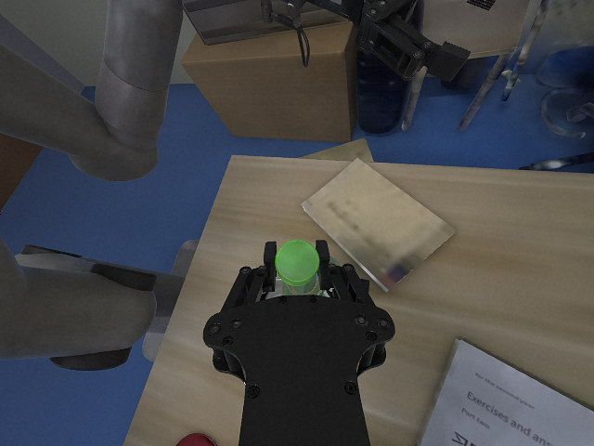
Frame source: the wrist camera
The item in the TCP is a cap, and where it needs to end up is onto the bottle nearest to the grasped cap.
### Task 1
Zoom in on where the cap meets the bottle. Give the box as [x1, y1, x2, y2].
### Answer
[250, 210, 360, 320]
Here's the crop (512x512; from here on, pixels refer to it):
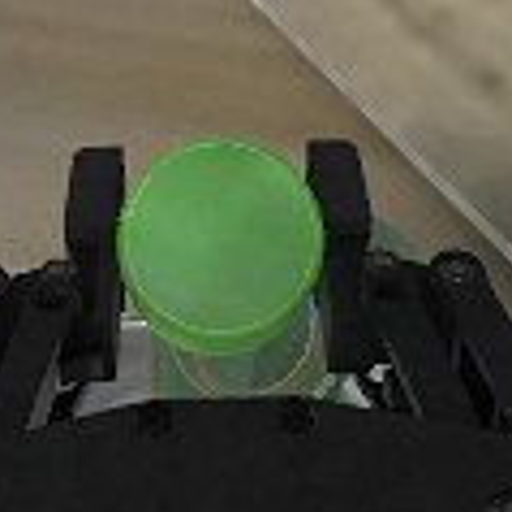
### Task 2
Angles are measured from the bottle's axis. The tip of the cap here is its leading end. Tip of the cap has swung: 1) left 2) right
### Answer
1
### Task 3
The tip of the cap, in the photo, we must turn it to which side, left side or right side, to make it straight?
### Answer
right
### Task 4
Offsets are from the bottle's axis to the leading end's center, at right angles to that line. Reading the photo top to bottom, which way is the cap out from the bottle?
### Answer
Toward the top
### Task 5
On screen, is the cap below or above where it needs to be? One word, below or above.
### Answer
above
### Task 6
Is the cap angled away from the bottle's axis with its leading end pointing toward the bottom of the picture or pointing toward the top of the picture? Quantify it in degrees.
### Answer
up, 1 deg
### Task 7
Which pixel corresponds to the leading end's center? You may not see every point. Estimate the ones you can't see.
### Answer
(218, 256)
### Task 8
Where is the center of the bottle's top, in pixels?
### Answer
(243, 320)
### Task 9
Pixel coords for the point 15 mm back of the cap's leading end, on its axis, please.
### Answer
(218, 237)
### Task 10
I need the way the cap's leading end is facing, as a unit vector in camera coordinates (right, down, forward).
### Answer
[0.00, 0.35, 0.94]
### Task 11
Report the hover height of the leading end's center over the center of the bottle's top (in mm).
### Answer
4.7 mm
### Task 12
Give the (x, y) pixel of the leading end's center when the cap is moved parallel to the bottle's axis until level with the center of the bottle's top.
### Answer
(225, 262)
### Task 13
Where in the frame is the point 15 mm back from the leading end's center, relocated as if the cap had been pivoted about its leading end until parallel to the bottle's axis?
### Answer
(191, 236)
